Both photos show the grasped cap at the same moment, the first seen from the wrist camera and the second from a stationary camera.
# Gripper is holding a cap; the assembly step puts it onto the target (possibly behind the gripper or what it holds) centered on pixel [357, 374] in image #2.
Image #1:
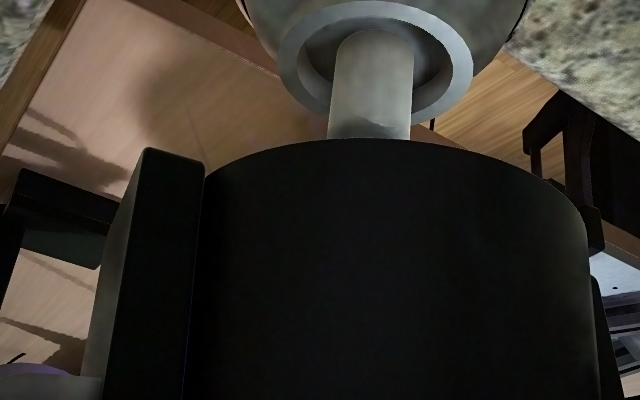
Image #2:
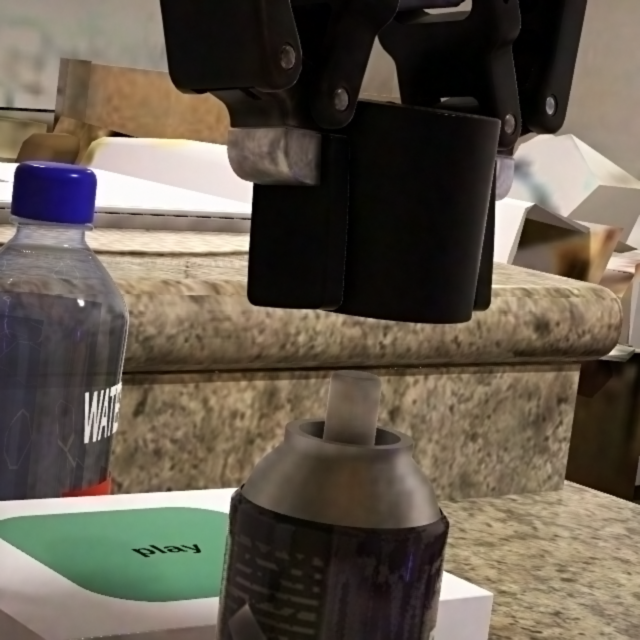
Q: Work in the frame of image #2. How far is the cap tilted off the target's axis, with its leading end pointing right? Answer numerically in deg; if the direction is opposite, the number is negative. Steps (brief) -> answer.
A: Leading end at [361, 303]
30 mm back along its center line: [379, 174]
If it were straight, that would be at [377, 174]
The difference has a component of 2.3 px right
At about 4.36 px/mm, that's 2.3 / 4.36 = 0.5 mm
Its tail end leans asin(0.5 / 30) = 1° that way, so its leading end points left
Final answer: -1

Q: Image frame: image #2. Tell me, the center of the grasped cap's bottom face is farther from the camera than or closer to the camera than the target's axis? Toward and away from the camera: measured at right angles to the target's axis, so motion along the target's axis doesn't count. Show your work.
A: Image #2: leading end at [361, 303], target at [357, 374]
Image #1: leading end at [378, 245], target at [367, 147]
Let g be the gap along the axis, d the offset away from image #2's camera, and s the offset to the right in image #2
s ≈ -1.1 mm
In image #2 it looks 16.4 mm out along the axis: 0.99 g + 0.17 d = 16.4
In image #1 it looks 2.6 mm across the axis (right is positive): 0.98 d + 0.2 s = 2.6
Solving: g = 16.1 mm, d = 2.9 mm
Final answer: farther

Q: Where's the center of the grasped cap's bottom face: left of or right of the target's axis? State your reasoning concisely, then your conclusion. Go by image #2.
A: Leading end at [361, 303], target at [357, 374]
Gap along the axis ≈ 16.2 mm
Pushed straight on, it lands at [352, 371]
Its miss has a component of 4.6 px left
Scale that way ≈ 4.31 px/mm
Offset = 4.6 / 4.31 = 1.1 mm
Final answer: left
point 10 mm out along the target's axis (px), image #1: [361, 208]
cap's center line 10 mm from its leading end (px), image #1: [374, 317]
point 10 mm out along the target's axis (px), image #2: [362, 331]
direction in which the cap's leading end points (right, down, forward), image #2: [-0.14, 0.98, 0.13]
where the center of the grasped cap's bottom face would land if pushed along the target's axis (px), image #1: [386, 142]

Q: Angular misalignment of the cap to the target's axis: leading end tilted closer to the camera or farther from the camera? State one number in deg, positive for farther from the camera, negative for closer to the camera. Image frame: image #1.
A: -1

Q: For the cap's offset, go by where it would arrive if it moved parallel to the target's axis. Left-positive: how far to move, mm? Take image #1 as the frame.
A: 2.6 mm

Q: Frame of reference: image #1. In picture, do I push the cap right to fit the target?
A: No
